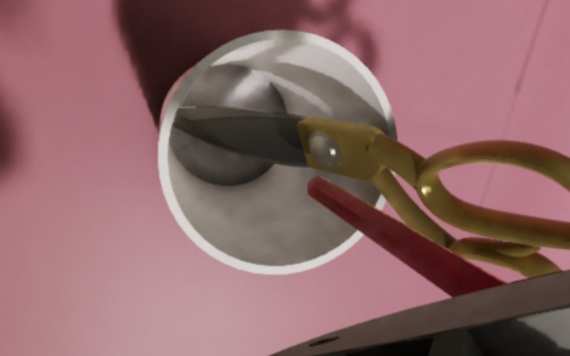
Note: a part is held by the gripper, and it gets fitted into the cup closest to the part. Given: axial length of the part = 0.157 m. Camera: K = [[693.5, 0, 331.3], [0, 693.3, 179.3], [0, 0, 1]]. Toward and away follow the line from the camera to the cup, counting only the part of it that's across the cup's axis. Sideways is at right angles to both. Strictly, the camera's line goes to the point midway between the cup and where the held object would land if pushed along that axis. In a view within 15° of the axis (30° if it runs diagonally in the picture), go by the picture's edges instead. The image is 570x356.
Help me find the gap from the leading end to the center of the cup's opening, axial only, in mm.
0.2

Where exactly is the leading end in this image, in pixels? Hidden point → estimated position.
(318, 187)

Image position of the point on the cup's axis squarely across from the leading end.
(284, 155)

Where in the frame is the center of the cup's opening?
(284, 155)

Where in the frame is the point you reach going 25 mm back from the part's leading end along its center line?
(340, 201)

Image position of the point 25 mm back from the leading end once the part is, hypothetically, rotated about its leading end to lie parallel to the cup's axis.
(341, 202)

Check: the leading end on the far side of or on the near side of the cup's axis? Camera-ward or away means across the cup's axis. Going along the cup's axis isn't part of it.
Far side

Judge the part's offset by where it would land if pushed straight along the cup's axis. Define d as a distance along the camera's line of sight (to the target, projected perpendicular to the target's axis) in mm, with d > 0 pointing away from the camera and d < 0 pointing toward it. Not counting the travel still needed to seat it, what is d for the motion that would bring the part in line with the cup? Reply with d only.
-16.3

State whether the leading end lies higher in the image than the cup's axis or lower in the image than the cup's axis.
Lower

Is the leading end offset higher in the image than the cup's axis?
No

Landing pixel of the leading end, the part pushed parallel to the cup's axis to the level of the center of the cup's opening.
(318, 187)

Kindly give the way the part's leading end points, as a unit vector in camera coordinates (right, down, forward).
[-0.29, -0.16, 0.94]

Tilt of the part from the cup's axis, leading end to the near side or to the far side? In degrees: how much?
1° to the far side
